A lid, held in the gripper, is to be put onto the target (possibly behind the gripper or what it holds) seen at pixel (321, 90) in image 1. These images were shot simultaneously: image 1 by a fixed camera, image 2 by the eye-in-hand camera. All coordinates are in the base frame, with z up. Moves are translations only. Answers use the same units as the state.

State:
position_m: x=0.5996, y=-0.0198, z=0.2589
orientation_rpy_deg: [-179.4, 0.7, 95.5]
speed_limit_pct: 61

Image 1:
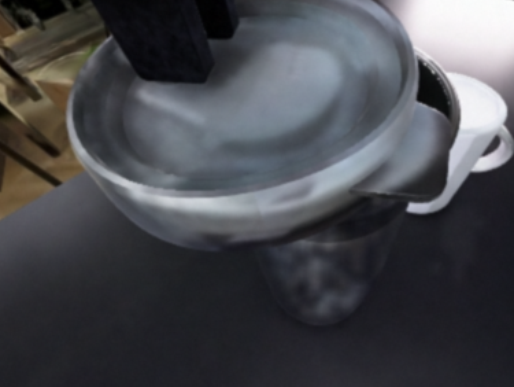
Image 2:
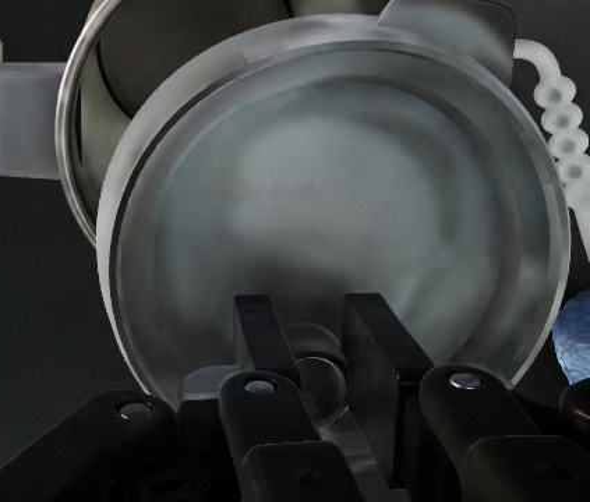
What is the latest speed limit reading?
61%

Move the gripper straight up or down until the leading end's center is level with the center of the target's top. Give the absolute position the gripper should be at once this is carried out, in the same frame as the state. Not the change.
x=0.5996, y=-0.0198, z=0.2545
